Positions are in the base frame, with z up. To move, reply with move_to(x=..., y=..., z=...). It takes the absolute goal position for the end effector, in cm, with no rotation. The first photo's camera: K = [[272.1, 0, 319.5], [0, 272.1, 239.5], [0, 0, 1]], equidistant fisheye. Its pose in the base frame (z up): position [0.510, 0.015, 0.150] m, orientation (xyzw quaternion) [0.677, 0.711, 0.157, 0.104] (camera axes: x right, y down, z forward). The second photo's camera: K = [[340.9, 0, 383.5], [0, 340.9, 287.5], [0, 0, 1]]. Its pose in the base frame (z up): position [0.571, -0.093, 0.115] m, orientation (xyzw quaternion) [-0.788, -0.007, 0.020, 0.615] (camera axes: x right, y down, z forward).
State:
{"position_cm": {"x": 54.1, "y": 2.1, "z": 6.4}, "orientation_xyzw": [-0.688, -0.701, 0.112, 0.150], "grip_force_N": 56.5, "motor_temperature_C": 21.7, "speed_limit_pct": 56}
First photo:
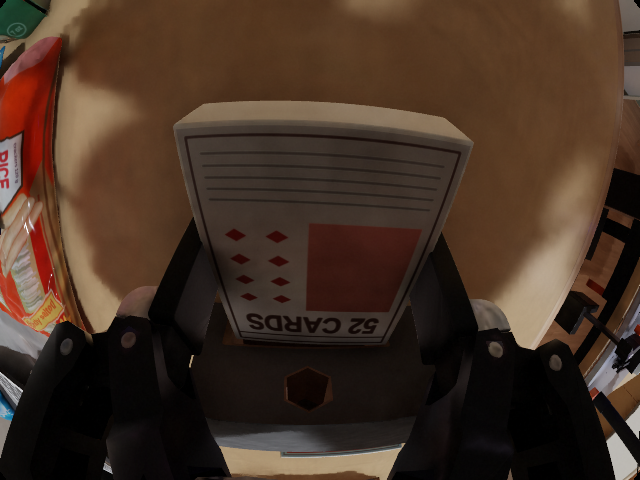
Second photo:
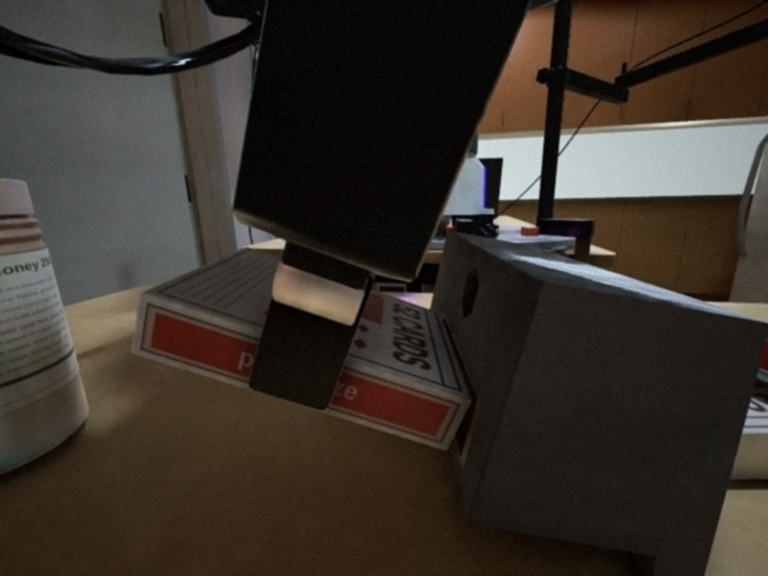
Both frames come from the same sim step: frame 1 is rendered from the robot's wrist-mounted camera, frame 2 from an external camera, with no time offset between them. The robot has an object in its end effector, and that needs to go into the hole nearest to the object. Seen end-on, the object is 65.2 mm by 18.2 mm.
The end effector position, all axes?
{"x": 54.1, "y": 2.1, "z": 6.4}

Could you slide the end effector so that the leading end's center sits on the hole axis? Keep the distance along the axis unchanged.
move_to(x=54.1, y=1.9, z=6.4)
